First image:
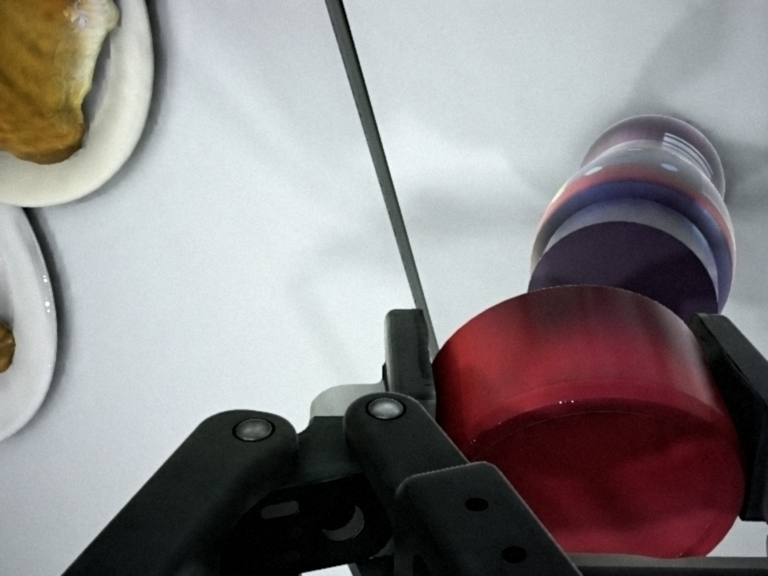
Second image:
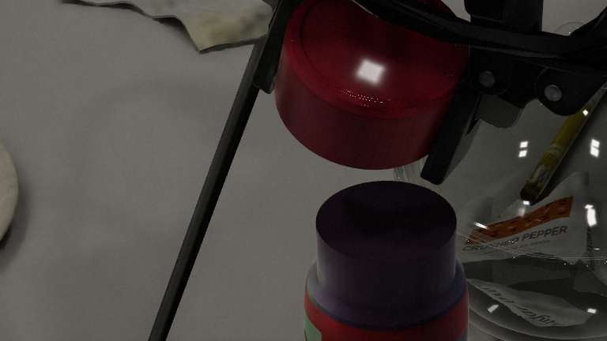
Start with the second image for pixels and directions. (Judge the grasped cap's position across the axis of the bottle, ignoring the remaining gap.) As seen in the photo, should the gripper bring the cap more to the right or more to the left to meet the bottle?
It should bring it more to the right.

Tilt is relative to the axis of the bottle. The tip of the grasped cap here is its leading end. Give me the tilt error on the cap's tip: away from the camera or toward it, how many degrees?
Away from the camera, 19°

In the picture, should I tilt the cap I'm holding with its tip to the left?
No

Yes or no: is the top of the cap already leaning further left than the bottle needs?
no

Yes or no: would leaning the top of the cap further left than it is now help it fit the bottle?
yes

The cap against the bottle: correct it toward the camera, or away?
toward the camera

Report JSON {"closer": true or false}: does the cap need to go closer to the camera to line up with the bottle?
{"closer": true}
